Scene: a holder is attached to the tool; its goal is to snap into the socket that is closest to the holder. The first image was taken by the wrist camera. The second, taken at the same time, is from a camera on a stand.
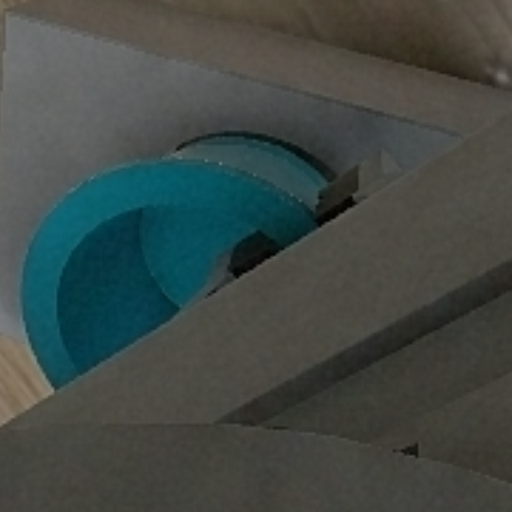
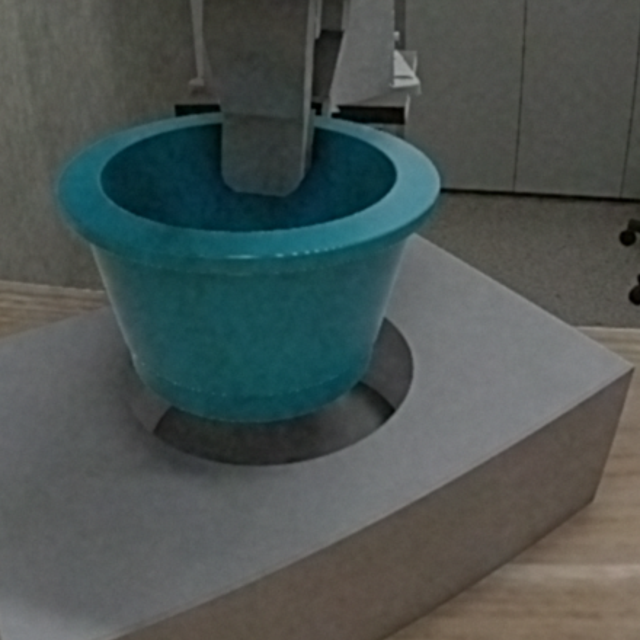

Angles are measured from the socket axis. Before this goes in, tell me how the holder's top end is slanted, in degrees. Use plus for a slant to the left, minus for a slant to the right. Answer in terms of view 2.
-4°

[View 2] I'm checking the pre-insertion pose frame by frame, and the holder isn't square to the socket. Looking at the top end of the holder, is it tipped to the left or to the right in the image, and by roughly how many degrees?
To the right, about 4°

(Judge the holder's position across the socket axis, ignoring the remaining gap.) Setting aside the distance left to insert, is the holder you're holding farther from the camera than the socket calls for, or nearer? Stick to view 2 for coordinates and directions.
Farther

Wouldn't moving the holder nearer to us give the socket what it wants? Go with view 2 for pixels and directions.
Yes

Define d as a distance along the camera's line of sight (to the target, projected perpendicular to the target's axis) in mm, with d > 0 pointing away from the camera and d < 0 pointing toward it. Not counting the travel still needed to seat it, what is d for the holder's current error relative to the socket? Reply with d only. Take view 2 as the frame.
4.2

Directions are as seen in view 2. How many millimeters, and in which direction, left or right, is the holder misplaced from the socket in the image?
3.3 mm, left

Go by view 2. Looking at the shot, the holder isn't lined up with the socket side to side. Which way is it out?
Left
